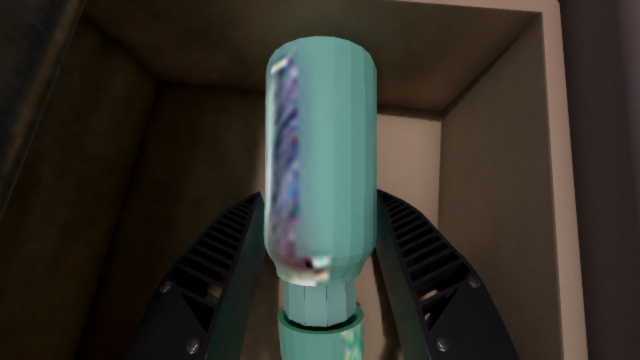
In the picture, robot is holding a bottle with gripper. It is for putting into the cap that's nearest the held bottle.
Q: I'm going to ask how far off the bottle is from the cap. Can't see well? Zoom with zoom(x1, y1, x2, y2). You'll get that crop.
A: zoom(120, 10, 470, 360)
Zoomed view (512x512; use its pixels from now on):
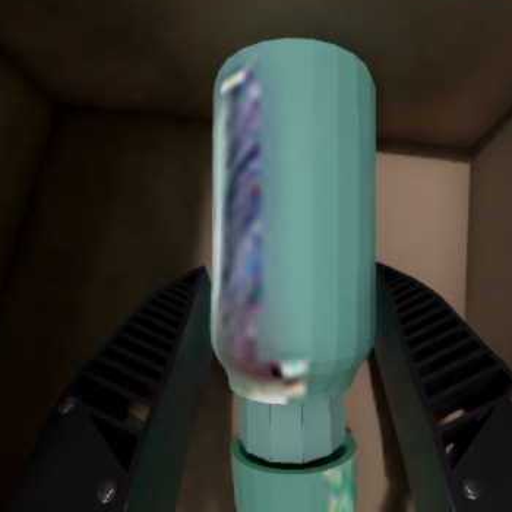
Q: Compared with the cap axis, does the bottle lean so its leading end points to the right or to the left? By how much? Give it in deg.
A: Right, 1°
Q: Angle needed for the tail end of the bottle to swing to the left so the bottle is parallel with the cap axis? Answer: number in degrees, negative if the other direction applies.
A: -1
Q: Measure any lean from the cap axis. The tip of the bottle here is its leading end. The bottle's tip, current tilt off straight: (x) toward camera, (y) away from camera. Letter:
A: y
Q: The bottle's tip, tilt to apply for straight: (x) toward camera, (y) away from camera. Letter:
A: x
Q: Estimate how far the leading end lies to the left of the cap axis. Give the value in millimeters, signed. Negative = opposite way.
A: 0.2
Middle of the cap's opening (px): (293, 441)
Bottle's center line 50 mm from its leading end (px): (289, 277)
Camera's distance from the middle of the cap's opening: 12.1 cm
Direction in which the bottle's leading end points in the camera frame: [0.02, 1.00, -0.05]
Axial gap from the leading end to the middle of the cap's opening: 3.1 mm
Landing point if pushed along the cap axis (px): (292, 441)
